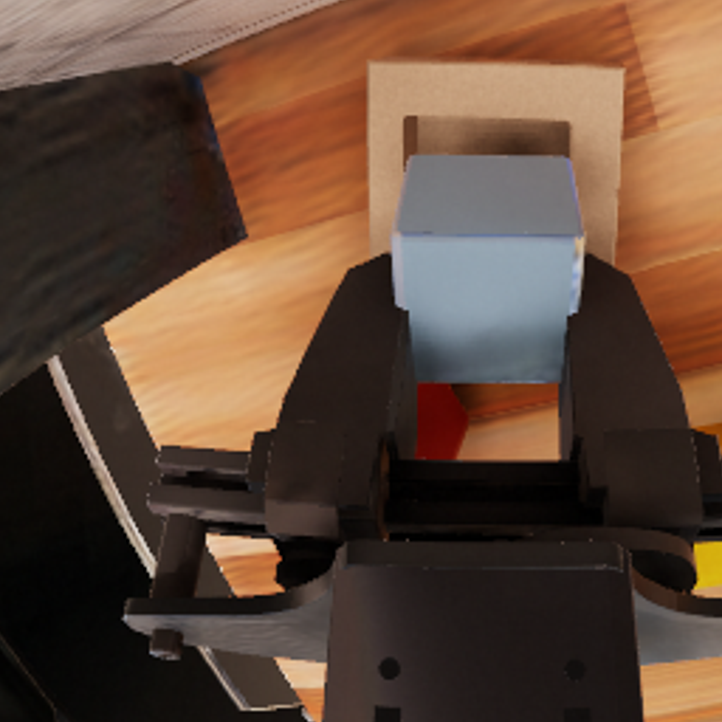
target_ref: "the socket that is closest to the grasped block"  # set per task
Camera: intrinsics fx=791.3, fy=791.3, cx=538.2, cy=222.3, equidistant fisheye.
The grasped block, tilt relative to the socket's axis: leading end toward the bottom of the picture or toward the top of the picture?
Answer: Up

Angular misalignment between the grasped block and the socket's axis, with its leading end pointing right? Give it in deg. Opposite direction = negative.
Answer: -8

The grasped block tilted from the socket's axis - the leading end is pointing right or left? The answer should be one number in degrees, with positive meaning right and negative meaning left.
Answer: -8

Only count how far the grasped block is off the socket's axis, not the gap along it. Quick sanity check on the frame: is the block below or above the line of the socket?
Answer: Below

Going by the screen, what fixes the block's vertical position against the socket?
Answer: Bring it higher
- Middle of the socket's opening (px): (484, 200)
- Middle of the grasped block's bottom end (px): (488, 223)
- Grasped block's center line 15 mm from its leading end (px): (488, 266)
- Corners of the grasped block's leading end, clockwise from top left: (408, 152), (570, 154), (562, 288), (414, 287)
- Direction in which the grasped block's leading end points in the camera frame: [-0.05, -0.50, 0.87]
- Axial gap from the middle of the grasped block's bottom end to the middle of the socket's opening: 15.0 mm
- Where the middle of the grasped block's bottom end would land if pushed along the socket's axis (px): (499, 205)
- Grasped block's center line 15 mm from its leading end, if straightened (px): (475, 246)
